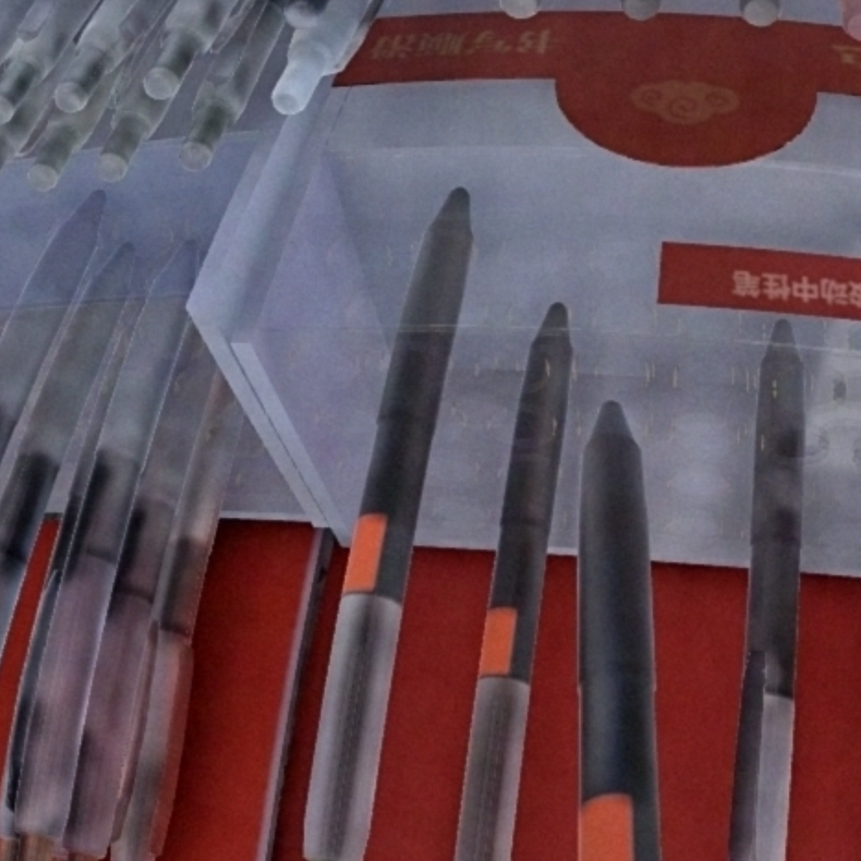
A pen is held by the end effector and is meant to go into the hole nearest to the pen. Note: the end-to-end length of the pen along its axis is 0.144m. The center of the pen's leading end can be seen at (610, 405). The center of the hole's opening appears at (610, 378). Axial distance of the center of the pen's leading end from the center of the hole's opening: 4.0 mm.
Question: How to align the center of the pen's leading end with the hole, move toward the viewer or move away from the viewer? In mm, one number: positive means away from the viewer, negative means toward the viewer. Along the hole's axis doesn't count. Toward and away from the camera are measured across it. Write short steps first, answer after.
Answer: Leading end at (610, 405), hole at (610, 378)
Gap along the axis ≈ 4.0 mm
Pushed straight in, it lands at (612, 386)
Its miss has a component of 8.4 px away from the viewer
Scale that way ≈ 3.49 px/mm
Offset = 8.4 / 3.49 = 2.4 mm
Answer: -2.4
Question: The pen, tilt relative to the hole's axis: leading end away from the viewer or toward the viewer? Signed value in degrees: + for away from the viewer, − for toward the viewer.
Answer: 14
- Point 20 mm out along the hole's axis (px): (600, 475)
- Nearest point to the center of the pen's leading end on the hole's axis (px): (608, 396)
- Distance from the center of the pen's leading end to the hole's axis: 2.5 mm
